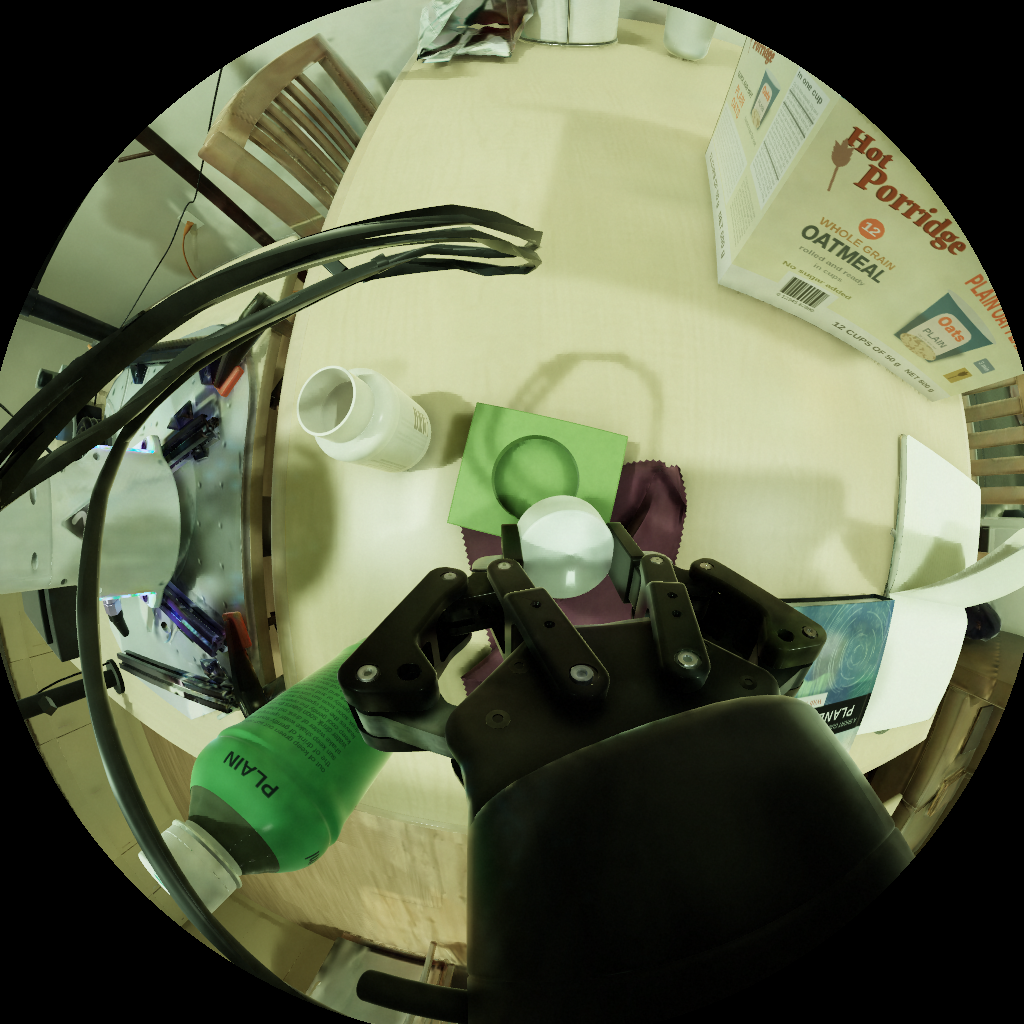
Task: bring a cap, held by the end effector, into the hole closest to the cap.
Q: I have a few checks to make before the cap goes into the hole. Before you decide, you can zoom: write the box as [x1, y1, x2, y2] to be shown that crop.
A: [370, 370, 730, 730]
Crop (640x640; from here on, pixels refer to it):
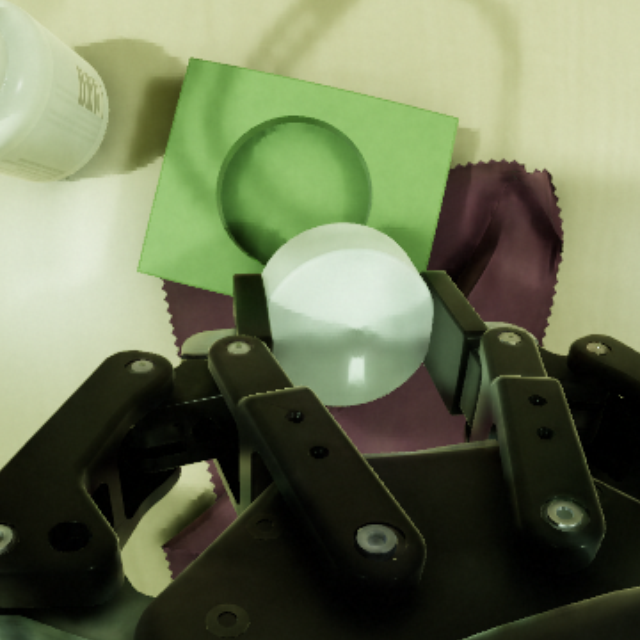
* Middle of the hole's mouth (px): (293, 192)
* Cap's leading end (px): (337, 300)
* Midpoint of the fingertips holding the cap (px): (338, 303)
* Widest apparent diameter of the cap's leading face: 164 px
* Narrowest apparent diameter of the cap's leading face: 145 px
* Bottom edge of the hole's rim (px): (294, 271)
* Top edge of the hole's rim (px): (293, 115)
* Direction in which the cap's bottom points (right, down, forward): [-0.04, -0.37, 0.93]
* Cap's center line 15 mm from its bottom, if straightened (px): (340, 305)
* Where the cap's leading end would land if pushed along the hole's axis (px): (334, 294)

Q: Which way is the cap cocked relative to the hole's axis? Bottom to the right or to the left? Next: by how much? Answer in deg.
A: Left, 7.3°

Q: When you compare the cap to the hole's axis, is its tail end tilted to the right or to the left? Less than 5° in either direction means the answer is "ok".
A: Right

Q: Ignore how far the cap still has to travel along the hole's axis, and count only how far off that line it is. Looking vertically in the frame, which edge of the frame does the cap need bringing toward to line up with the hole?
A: The top edge

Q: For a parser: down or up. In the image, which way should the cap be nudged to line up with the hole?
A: up

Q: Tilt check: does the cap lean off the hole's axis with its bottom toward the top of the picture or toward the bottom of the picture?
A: Up

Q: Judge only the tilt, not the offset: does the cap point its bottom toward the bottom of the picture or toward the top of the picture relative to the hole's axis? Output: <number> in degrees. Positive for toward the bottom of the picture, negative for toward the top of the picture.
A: -21.6
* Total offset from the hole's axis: 33.6 mm
